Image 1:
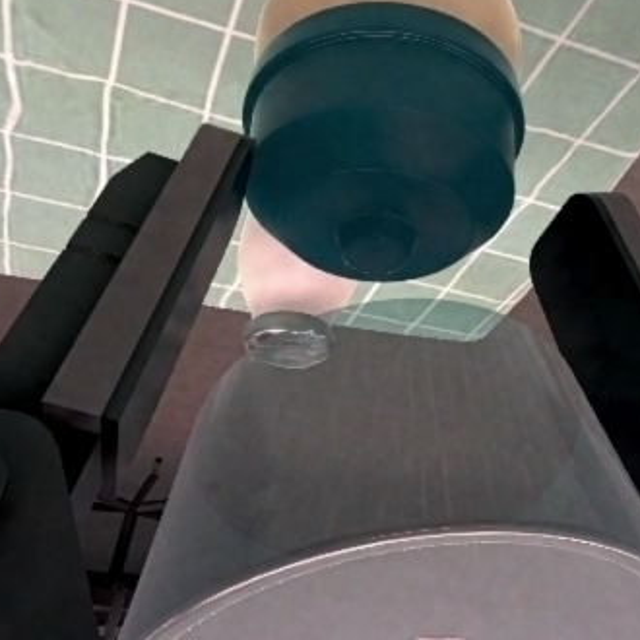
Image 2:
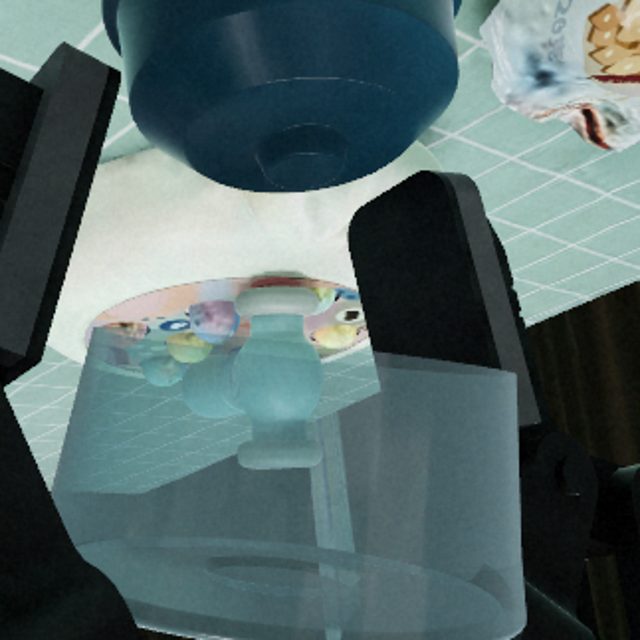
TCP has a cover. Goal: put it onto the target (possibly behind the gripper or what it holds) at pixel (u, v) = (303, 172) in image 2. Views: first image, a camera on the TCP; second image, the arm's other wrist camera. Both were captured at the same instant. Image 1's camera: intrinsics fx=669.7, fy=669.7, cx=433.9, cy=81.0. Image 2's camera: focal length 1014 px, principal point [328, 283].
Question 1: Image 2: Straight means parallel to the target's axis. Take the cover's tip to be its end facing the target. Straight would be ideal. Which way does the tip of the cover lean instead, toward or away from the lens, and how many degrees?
Toward the lens, 15°

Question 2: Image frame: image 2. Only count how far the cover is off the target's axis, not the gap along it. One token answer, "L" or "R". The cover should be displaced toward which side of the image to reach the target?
R

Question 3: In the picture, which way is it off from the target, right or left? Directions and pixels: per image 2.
left

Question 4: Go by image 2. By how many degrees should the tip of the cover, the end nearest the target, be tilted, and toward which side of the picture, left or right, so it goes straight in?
13° to the left

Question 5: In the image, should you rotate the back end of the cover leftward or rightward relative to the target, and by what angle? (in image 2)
Rightward, 13°

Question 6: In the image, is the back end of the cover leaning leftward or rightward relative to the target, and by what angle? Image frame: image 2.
Leftward, 13°

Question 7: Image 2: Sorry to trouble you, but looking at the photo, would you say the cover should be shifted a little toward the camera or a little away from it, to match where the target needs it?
away

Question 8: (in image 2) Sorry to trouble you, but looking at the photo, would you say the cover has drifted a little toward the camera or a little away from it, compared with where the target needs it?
toward
